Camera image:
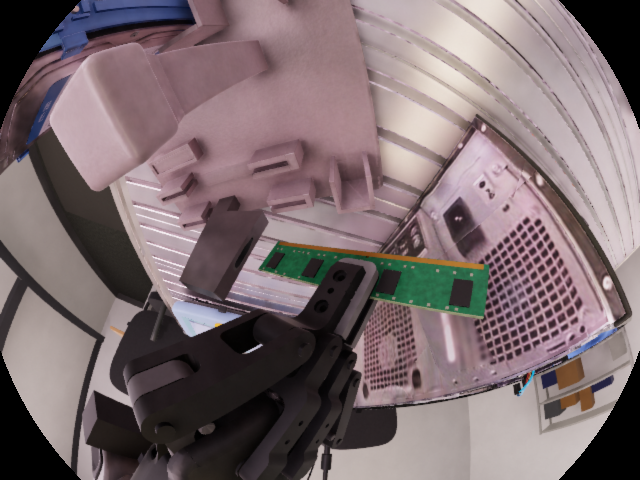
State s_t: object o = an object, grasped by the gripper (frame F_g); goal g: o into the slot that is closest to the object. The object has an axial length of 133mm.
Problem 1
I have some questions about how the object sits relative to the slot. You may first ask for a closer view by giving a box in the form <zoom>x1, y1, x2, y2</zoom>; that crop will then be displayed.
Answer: <zoom>200, 160, 370, 330</zoom>
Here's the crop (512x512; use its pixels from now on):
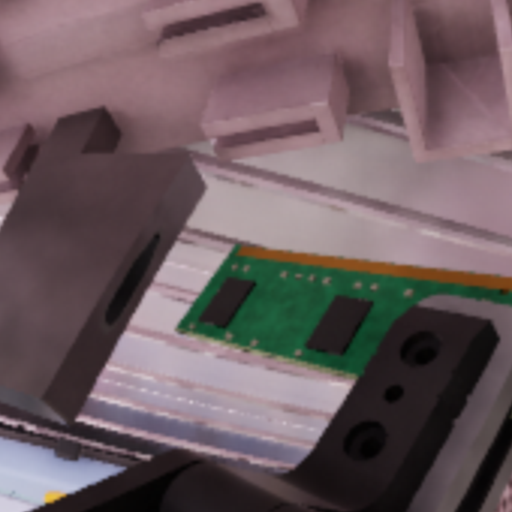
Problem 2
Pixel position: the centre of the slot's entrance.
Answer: (133, 277)
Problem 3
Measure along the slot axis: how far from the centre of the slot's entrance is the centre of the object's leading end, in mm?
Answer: 20.9 mm
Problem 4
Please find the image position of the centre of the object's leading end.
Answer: (207, 287)
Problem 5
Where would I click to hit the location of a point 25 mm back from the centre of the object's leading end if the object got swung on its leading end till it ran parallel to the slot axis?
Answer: (302, 299)
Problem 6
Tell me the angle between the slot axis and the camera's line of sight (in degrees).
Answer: 48.9
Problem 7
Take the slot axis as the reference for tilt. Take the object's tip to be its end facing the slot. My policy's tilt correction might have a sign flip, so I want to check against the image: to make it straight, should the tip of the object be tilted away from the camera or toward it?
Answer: The tip should be tilted toward the camera.
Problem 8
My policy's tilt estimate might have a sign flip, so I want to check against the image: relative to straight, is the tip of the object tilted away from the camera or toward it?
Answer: The tip is tilted away from the camera.
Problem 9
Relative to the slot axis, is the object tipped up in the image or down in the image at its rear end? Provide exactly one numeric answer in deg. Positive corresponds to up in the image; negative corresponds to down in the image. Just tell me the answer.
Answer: -2.5
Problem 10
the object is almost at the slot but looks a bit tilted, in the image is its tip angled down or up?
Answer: its tip is angled up.
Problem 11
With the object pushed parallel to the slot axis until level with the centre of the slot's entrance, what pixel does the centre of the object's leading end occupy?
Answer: (139, 279)
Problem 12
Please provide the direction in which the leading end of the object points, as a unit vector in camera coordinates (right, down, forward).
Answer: [-0.79, -0.08, 0.61]
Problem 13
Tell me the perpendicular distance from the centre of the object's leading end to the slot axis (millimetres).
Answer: 2.3
